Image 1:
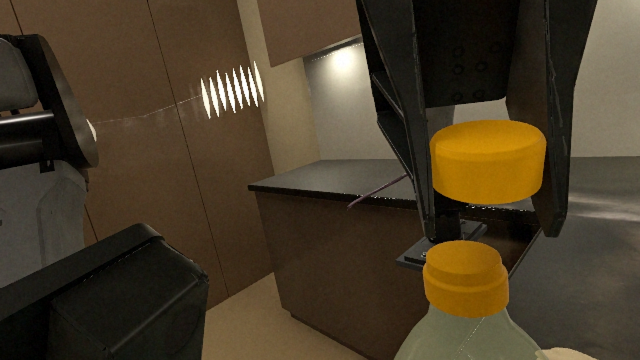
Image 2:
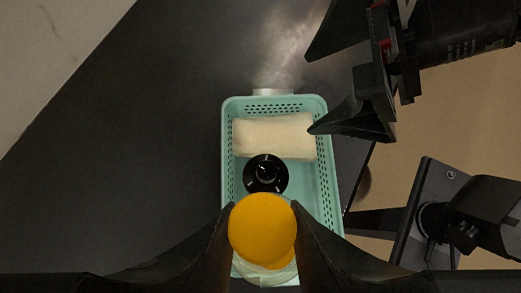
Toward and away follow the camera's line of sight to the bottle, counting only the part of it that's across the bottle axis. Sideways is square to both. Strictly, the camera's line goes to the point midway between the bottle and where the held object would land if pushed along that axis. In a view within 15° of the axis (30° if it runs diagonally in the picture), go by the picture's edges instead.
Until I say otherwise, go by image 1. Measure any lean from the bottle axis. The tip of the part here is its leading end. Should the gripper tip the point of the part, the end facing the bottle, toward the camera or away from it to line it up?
Toward the camera
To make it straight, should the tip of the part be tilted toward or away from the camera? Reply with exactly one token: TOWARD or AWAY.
TOWARD
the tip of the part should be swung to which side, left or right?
right
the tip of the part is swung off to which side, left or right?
left
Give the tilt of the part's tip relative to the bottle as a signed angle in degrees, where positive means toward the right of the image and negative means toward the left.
-4°
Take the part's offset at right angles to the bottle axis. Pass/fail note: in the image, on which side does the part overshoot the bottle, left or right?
Right
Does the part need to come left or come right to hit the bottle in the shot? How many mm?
Left, 9 mm
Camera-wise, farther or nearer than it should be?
Nearer
